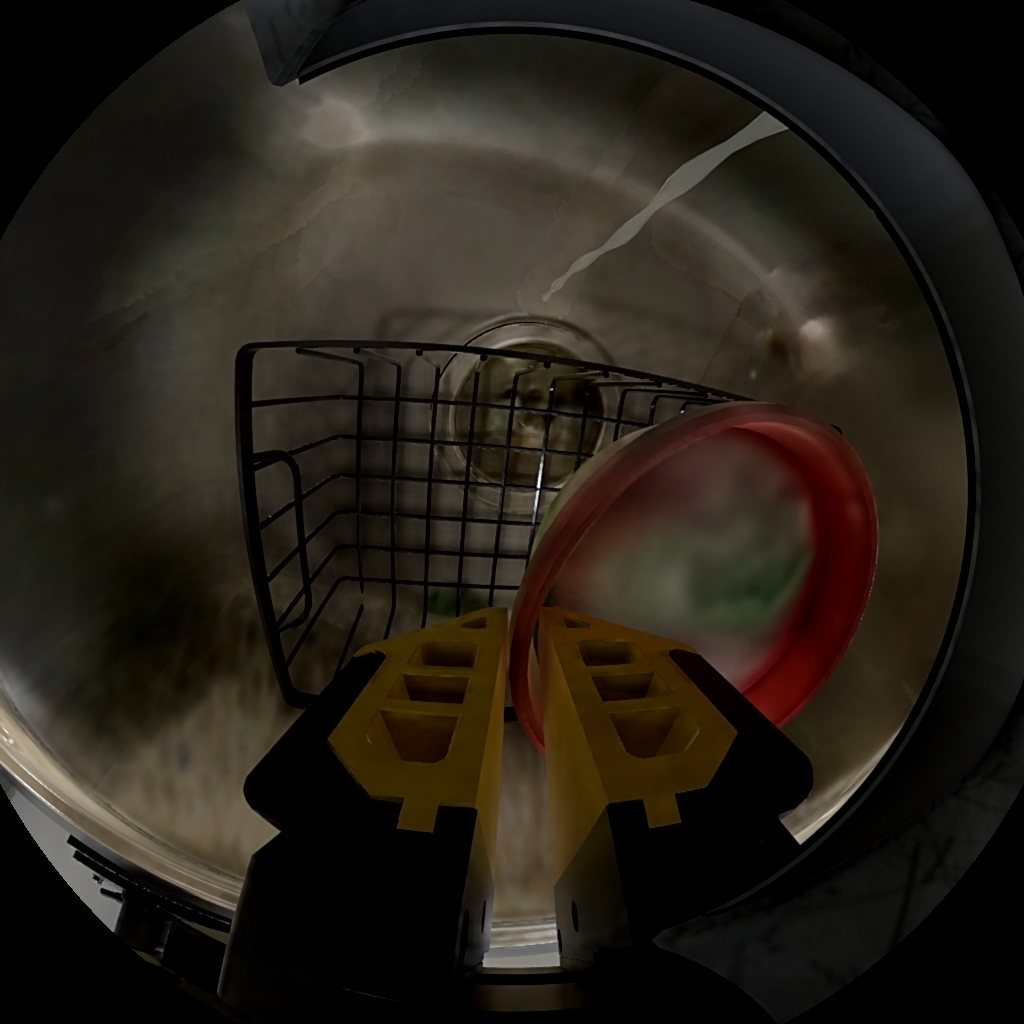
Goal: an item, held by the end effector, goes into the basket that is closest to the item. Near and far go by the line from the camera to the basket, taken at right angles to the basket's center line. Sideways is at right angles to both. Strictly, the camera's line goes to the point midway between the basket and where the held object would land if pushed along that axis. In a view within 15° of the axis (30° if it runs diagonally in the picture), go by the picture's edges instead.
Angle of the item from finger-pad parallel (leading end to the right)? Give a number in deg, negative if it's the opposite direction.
-4
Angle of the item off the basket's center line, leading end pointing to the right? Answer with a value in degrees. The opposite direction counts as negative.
0
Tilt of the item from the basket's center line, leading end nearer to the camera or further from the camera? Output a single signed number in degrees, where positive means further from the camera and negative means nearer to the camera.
4
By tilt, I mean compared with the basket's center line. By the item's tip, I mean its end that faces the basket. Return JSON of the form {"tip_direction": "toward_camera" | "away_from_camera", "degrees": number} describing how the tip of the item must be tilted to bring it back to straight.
{"tip_direction": "toward_camera", "degrees": 4}
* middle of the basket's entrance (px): (570, 572)
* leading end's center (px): (674, 571)
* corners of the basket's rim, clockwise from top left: (252, 348), (828, 428), (735, 683), (293, 691)
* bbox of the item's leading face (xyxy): [526, 420, 786, 685]
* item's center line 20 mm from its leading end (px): (702, 600)
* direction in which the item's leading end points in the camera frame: [-0.07, -0.30, 0.95]
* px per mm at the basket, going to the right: 2.4
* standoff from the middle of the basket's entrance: 36 mm
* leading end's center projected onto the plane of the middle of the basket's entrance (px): (633, 530)
